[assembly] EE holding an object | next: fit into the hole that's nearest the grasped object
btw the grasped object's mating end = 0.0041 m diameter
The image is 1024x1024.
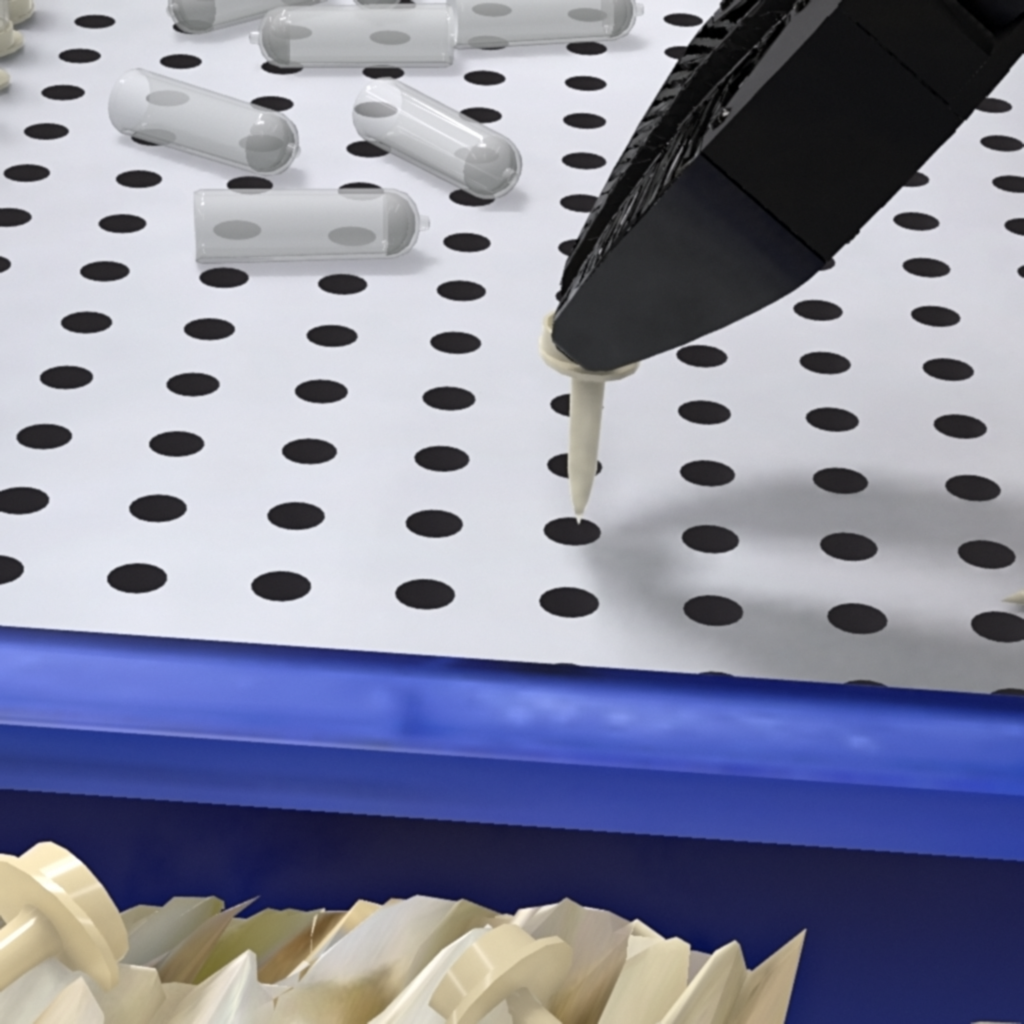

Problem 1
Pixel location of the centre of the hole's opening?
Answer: (572, 531)
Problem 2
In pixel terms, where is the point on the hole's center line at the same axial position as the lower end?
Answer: (573, 517)
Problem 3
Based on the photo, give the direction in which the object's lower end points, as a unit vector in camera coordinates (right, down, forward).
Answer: [-0.05, 0.90, 0.44]
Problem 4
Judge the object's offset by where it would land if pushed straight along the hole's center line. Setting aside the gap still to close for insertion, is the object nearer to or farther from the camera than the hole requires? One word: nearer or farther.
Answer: nearer
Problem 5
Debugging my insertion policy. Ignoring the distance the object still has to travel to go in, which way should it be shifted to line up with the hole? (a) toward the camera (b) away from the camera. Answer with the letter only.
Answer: b
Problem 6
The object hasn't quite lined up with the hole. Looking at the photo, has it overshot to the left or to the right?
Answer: It has overshot to the right.
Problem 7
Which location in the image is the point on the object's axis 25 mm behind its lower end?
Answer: (587, 394)
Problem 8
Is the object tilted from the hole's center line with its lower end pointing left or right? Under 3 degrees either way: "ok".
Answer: ok
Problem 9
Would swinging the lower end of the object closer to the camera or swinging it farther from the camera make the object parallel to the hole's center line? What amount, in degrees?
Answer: farther, 3 degrees
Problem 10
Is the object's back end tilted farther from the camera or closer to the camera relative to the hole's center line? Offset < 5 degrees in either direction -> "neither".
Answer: neither
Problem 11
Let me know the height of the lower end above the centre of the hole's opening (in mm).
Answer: 2.8 mm
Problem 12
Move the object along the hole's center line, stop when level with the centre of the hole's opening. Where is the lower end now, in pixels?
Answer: (577, 538)
